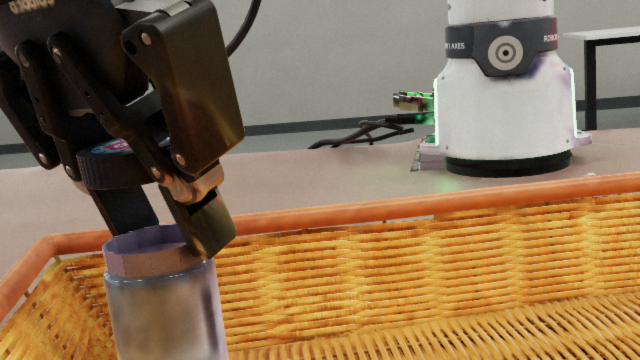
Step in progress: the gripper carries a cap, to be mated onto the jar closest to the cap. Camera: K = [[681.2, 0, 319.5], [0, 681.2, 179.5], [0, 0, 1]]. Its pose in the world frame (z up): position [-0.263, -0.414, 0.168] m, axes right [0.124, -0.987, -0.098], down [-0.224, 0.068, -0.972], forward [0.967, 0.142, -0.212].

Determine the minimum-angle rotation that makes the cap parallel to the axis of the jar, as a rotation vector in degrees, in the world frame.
[3, 2, 0]

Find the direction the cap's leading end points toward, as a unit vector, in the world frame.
[0.04, -0.05, -1.00]

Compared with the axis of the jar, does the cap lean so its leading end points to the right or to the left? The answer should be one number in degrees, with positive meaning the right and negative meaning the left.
3

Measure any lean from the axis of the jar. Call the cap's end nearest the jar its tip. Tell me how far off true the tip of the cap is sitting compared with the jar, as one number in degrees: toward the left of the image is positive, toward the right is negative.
-3°
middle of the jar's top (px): (154, 237)
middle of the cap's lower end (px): (145, 172)
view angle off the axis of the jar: 75°

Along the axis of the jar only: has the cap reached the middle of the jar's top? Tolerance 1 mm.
no
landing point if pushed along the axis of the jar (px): (155, 237)
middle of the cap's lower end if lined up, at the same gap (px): (144, 172)
